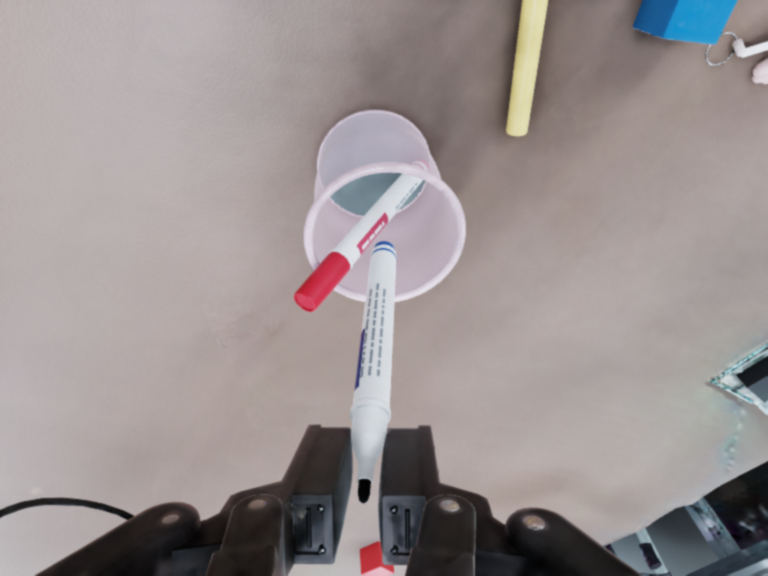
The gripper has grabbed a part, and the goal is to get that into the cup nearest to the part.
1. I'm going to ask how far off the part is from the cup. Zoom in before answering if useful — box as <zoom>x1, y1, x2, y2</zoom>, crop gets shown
<zoom>230, 100, 490, 360</zoom>
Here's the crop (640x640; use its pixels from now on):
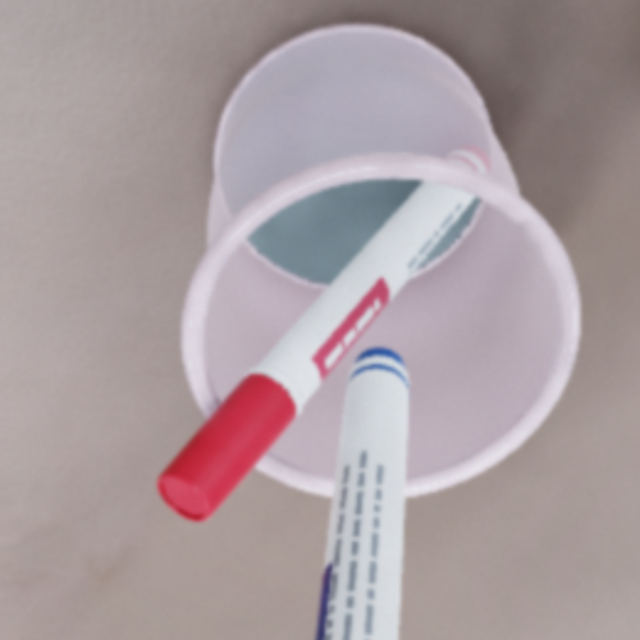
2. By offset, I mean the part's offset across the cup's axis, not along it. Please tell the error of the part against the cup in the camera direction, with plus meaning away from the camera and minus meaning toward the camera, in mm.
+1.9 mm
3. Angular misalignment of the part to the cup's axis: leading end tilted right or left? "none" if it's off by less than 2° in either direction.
right
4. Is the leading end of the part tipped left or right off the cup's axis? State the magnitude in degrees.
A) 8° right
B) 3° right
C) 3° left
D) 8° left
A
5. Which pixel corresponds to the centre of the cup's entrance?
(384, 350)
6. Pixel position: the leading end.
(379, 368)
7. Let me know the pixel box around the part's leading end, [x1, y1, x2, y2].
[353, 346, 405, 389]
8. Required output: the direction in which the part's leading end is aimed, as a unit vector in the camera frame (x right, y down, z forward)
[0.05, -0.63, 0.77]
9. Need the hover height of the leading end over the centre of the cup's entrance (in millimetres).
3.8 mm
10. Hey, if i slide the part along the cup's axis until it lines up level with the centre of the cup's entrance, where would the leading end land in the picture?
(378, 358)
